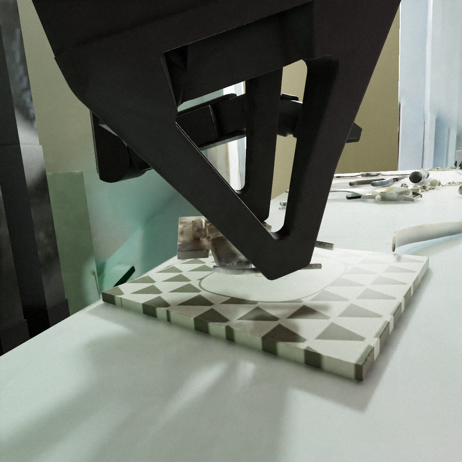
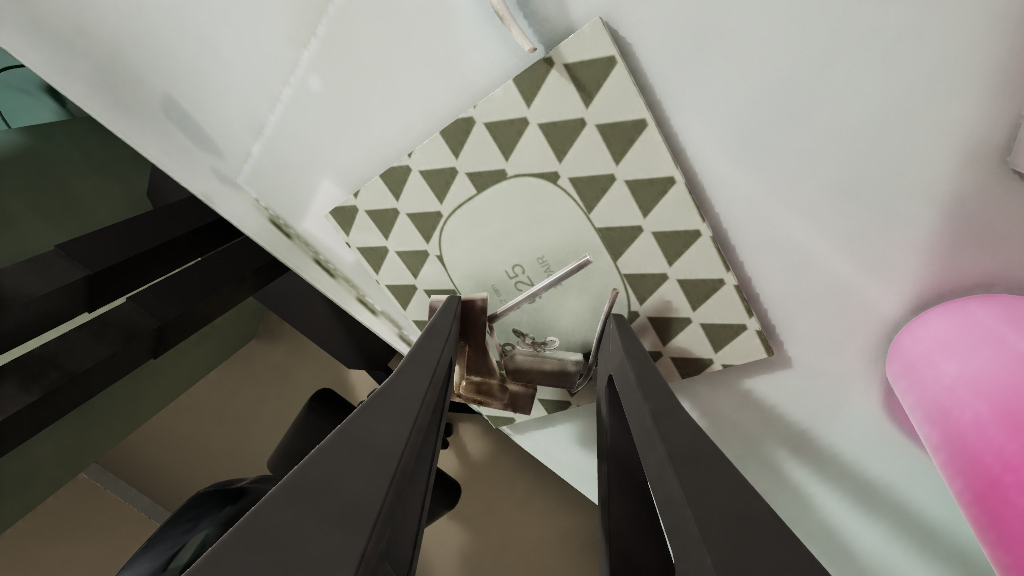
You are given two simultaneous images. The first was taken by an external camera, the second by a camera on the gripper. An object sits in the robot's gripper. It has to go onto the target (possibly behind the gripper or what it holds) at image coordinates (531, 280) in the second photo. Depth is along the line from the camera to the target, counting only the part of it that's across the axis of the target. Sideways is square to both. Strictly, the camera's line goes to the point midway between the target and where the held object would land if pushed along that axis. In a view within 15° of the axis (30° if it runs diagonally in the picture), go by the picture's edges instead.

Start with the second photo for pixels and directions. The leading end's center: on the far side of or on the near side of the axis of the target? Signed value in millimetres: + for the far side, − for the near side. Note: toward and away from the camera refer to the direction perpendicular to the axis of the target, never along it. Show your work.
The second photo: leading end at [513, 342], target at [531, 280]
The first photo: leading end at [240, 244], target at [274, 273]
Let g be the gap along the axis, d the offset away from the second photo's camera, and s the offset to the right in the second photo
s ≈ 3.0 mm
In the second photo it looks 17.6 mm out along the axis: 0.53 g + 0.85 d - 0.02 s = 17.6
In the first photo it looks 11.1 mm out along the axis: 0.95 g - 0.02 d - 0.3 s = 11.1
Solving: g = 12.9 mm, d = 12.7 mm
=> 12.7

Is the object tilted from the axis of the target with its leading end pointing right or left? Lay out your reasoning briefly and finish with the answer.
Leading end at [513, 342]
10 mm back along its center line: [511, 366]
If it were straight, that would be at [502, 365]
The difference has a component of 8.7 px right
At about 3.91 px/mm, that's 8.7 / 3.91 = 2.2 mm
Its back end leans asin(2.2 / 10) = 13° that way, so its leading end points left
=> left

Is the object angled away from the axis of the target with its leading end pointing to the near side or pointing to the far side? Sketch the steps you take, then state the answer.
Leading end at [513, 342]
10 mm back along its center line: [511, 366]
If it were straight, that would be at [502, 365]
The difference has a component of 2.6 px to the near side
At about 2.87 px/mm, that's 2.6 / 2.87 = 0.9 mm
Its back end leans asin(0.9 / 10) = 5° that way, so its leading end points to the far side
=> far side

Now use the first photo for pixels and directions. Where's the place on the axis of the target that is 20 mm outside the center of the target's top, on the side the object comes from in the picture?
[272, 222]

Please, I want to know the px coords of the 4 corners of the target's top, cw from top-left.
[96, 291], [243, 239], [434, 256], [362, 366]

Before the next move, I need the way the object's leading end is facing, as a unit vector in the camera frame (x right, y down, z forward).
[-0.02, 0.92, 0.40]

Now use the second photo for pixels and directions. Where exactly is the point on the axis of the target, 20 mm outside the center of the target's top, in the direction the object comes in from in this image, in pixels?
[512, 318]

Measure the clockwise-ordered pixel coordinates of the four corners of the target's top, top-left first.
[322, 214], [604, 5], [775, 356], [492, 431]

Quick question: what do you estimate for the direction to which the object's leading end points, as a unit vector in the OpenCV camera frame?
[0.04, -0.50, 0.86]

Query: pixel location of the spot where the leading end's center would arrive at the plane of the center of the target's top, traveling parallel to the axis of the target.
[525, 317]

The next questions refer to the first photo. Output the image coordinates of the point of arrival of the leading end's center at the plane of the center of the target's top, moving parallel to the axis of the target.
[242, 277]
